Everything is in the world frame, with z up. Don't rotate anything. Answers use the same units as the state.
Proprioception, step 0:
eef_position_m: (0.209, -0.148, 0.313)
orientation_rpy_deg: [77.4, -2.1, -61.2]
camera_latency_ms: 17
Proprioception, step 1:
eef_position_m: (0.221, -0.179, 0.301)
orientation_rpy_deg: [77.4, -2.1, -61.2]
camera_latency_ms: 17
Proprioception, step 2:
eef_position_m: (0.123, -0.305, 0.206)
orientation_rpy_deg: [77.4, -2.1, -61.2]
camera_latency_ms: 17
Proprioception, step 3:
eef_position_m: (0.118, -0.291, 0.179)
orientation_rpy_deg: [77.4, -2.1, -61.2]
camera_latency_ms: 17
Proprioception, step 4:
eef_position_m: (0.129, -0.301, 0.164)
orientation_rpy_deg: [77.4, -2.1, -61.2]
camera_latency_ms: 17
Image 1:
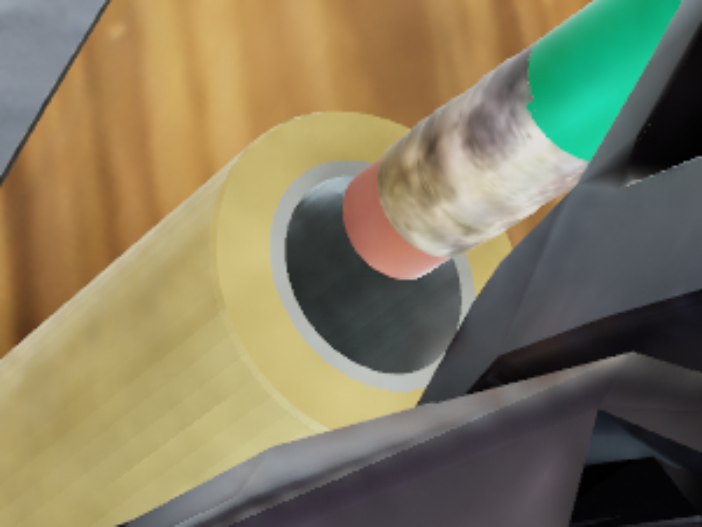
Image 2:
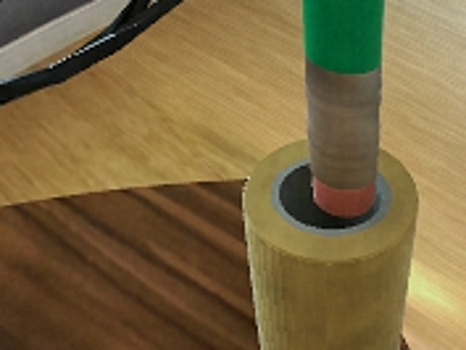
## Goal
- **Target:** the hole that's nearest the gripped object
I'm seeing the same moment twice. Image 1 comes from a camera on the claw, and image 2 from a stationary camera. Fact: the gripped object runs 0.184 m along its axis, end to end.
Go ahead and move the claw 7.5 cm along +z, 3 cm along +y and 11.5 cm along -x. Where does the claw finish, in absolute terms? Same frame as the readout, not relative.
(0.014, -0.271, 0.239)
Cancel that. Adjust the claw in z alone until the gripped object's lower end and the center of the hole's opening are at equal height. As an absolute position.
(0.129, -0.301, 0.163)
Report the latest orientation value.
[77.4, -2.1, -61.2]
